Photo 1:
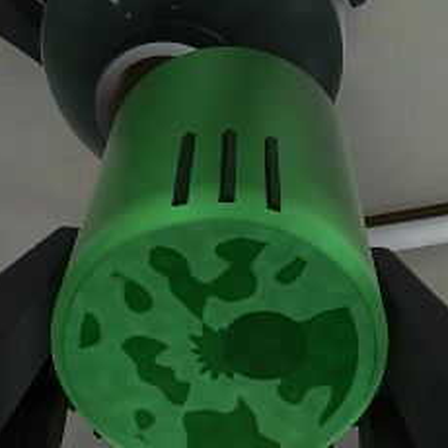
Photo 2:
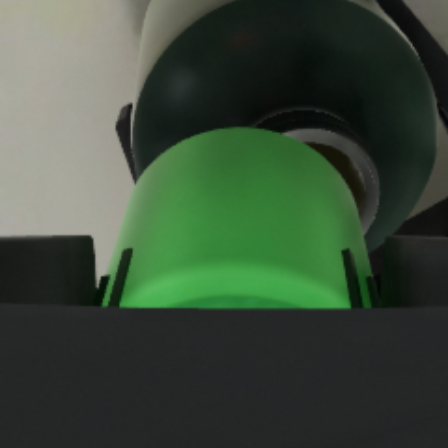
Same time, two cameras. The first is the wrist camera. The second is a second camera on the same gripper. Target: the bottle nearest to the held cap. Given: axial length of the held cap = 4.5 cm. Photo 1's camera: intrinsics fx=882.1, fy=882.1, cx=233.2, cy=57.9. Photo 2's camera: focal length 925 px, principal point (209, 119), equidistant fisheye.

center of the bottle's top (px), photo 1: (166, 114)
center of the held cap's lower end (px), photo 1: (228, 155)
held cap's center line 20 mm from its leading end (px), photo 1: (224, 226)
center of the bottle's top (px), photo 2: (306, 202)
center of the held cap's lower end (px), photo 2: (241, 238)
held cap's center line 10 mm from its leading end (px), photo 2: (240, 270)
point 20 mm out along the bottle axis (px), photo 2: (324, 260)
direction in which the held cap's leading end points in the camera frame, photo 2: [0.05, -0.34, 0.94]
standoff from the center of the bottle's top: 12.3 mm
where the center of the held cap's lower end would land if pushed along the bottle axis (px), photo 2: (236, 203)
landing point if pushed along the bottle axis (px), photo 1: (235, 121)
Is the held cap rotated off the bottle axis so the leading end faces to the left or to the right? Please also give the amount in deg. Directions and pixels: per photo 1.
4.6° left
